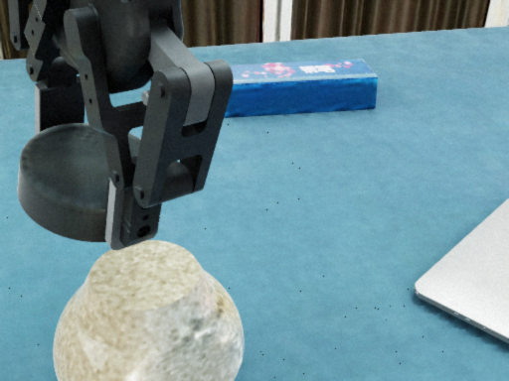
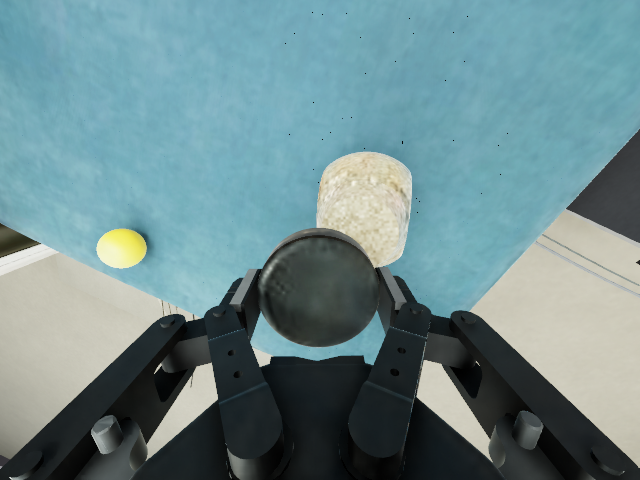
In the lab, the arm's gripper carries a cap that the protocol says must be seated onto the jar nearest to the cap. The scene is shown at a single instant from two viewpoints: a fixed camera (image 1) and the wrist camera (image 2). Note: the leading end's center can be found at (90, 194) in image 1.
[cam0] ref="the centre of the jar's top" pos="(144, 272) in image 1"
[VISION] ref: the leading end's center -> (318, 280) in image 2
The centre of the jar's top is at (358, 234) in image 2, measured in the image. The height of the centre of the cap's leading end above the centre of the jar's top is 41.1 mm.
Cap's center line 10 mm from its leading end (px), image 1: (93, 177)
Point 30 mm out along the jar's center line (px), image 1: (140, 223)
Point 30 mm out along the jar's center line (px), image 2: (354, 253)
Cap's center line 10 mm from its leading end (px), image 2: (318, 288)
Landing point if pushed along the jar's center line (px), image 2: (330, 250)
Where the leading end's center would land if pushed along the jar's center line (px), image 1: (99, 262)
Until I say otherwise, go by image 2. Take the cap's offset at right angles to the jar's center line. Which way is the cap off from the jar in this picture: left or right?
left
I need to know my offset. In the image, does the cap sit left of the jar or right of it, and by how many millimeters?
Left of it, 15.7 mm
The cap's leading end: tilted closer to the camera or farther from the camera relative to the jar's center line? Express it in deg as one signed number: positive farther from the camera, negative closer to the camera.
+11
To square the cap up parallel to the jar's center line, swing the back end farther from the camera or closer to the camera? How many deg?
11° farther
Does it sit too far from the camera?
Yes.
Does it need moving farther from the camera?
No.
